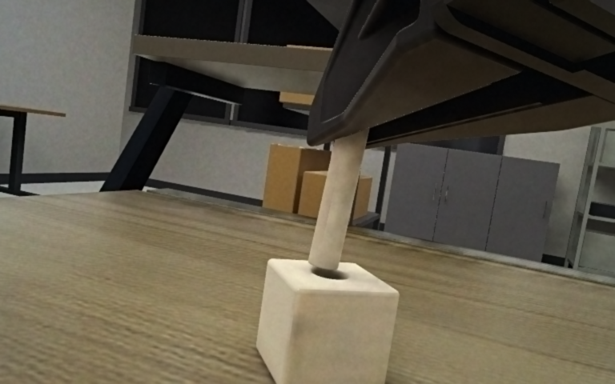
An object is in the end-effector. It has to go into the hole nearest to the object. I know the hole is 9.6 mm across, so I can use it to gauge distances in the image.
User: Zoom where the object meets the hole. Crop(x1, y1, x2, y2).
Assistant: crop(240, 130, 410, 300)
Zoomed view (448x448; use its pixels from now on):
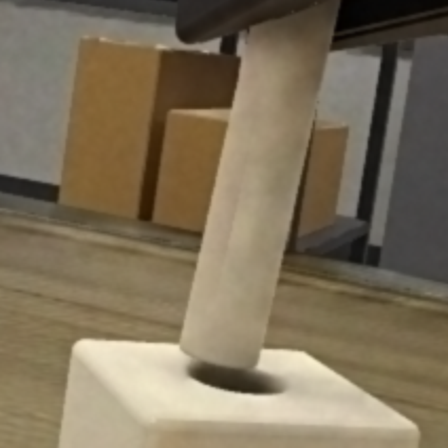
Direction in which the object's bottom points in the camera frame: [-0.21, 0.97, 0.08]
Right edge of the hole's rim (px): (285, 385)
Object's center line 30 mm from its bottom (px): (277, 91)
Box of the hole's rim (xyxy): [191, 364, 285, 392]
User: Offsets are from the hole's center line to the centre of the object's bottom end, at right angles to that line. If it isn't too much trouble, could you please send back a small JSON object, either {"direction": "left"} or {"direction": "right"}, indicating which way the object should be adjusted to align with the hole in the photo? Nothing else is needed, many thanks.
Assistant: {"direction": "right"}
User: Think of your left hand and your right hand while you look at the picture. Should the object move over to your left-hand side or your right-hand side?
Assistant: It should move over to the right-hand side.
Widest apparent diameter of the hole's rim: 95 px
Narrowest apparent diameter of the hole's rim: 24 px
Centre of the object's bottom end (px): (218, 357)
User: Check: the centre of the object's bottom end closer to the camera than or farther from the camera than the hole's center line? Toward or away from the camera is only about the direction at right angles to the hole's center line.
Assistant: Farther
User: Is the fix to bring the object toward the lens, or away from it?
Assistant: Toward the lens, 1.5 mm.
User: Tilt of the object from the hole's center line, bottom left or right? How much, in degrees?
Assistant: Left, 4 degrees
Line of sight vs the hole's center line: 75 degrees
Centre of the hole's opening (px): (238, 377)
